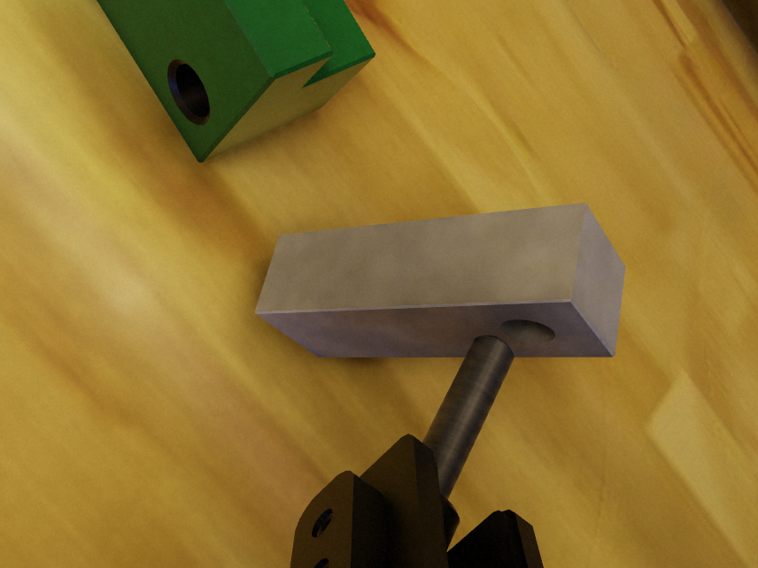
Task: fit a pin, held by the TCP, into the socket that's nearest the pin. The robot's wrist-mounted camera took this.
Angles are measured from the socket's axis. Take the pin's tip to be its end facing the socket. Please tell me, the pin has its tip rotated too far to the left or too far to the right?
Too far to the right.

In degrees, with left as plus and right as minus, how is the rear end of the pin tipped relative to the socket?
+13°

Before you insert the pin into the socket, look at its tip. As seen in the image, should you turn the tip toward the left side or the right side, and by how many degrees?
The left side, 13 degrees

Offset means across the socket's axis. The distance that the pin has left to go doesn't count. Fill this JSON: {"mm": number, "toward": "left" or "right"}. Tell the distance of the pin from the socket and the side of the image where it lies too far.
{"mm": 6.5, "toward": "left"}

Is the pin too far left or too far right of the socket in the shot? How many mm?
Left, 6.5 mm

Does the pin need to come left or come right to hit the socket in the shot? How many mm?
Right, 6.5 mm

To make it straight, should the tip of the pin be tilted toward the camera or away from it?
The tip should be tilted 9° toward the camera.

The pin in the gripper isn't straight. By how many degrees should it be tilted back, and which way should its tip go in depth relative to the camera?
9°, tip toward the camera
